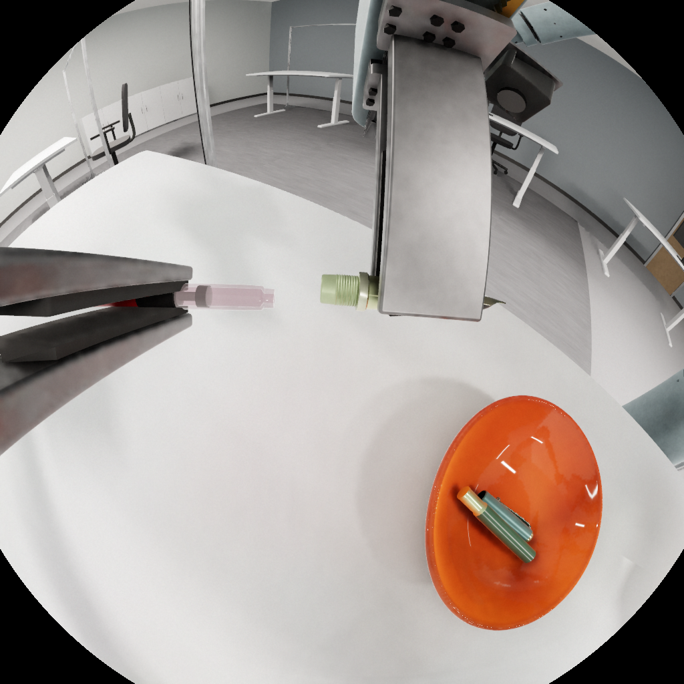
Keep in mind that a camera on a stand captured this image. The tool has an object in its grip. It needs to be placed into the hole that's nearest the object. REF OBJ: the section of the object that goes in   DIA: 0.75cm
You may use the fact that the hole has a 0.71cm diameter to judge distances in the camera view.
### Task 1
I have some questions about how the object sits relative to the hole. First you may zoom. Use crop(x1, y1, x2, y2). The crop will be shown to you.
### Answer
crop(120, 200, 340, 420)
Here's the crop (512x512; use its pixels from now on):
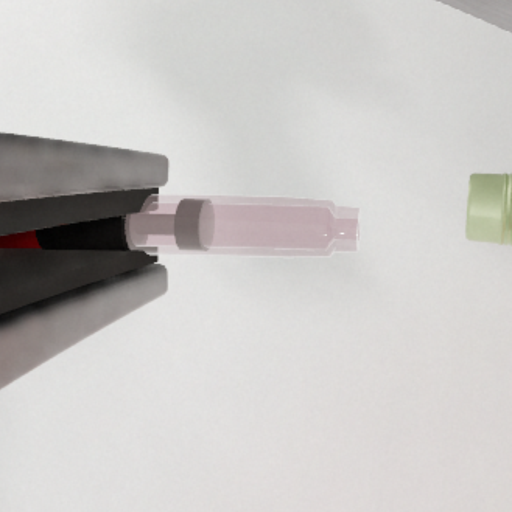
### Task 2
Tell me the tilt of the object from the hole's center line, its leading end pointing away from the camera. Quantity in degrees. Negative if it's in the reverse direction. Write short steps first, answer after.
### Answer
Leading end at (359, 229)
30 mm back along its center line: (135, 224)
If it were straight, that would be at (145, 223)
The difference has a component of 11.7 px nearer to the camera
At about 3.69 px/mm, that's 11.7 / 3.69 = 3.2 mm
Its tail end leans asin(3.2 / 30) = 6° that way, so its leading end points further from the camera
So: 6
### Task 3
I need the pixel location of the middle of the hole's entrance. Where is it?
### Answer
(467, 206)
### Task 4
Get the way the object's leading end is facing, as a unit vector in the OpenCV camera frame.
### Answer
[0.99, 0.04, 0.16]
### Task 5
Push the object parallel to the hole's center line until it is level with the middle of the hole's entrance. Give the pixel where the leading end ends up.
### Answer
(465, 235)
